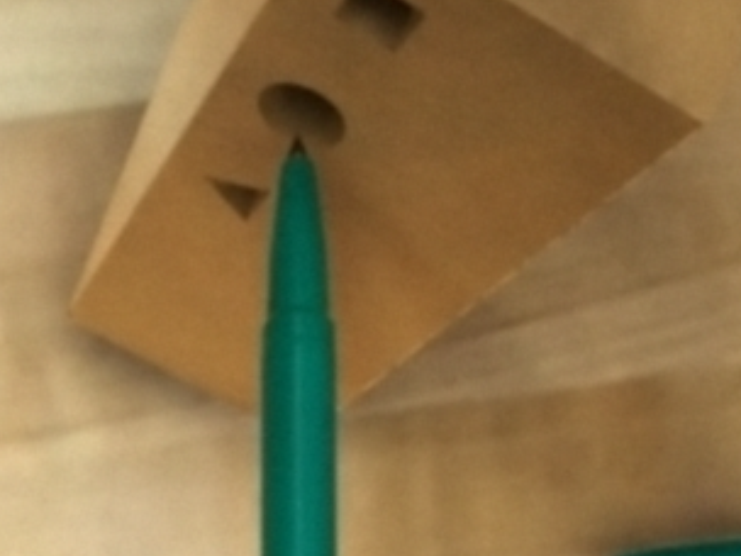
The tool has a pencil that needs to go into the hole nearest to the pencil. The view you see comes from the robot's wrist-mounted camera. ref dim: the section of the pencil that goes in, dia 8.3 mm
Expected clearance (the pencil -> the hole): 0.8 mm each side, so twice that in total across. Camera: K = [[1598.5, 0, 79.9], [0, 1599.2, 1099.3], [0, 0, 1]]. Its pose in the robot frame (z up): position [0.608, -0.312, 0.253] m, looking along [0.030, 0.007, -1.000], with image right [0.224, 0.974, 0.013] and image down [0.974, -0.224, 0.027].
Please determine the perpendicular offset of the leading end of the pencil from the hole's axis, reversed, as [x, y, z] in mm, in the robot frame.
[-0.1, -0.1, 3.3]

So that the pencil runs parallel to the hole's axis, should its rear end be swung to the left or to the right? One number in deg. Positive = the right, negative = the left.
-21

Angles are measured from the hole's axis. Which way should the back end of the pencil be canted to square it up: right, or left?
It should be canted left.

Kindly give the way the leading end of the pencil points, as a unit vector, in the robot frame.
[-0.97, 0.23, -0.06]

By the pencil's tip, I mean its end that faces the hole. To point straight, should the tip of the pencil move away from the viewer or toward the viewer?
toward

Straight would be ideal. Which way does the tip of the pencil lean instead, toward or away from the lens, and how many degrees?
Away from the lens, 5°

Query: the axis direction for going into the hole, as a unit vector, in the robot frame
[-0.82, 0.57, 0.00]

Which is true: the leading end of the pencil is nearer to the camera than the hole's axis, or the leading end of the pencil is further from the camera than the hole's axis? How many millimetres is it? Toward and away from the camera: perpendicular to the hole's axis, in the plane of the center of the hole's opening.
further, 3.3 mm

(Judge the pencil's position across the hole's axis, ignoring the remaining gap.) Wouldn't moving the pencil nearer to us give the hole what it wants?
Yes

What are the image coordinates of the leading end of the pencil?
[297, 136]

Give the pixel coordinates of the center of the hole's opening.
[301, 116]

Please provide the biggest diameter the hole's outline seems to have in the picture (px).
94 px

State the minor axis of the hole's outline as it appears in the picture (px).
56 px

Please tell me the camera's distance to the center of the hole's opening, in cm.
20.3 cm

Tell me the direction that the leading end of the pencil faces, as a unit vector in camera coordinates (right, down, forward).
[0.00, -1.00, 0.03]

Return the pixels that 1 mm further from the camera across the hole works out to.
5.6

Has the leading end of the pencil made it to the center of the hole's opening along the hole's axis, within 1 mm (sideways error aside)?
yes

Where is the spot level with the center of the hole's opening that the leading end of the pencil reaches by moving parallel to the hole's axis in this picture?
[298, 134]

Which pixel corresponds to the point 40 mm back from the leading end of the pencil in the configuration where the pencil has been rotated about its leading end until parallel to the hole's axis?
[163, 478]
